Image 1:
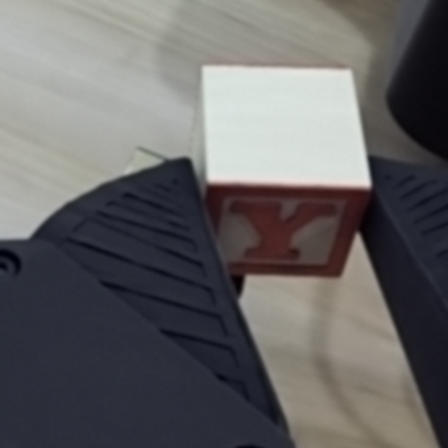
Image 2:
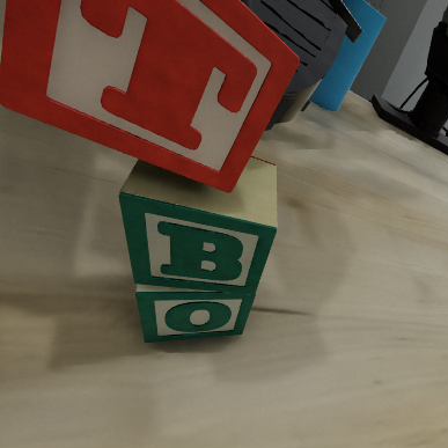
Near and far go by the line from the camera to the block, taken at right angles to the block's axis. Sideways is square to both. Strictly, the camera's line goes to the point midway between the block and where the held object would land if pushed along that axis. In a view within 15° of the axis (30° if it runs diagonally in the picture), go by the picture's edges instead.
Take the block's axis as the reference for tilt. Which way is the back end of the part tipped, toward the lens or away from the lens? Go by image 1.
Toward the lens
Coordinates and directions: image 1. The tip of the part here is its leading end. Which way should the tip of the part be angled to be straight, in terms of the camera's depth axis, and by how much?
Toward the camera, 14°
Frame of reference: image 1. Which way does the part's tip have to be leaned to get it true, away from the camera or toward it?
Toward
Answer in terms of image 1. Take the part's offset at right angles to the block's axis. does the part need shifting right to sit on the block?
no
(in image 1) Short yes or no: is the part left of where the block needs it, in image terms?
No
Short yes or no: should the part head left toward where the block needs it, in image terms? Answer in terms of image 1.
Yes
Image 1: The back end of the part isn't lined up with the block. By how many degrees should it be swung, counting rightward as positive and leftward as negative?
+12°
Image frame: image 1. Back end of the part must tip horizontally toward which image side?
Right
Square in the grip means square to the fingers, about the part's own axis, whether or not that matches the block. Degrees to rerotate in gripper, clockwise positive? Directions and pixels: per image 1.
-5°
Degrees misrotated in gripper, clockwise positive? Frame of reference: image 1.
+5°
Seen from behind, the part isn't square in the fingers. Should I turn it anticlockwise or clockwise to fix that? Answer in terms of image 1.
anticlockwise
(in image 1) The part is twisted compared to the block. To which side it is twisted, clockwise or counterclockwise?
Counterclockwise
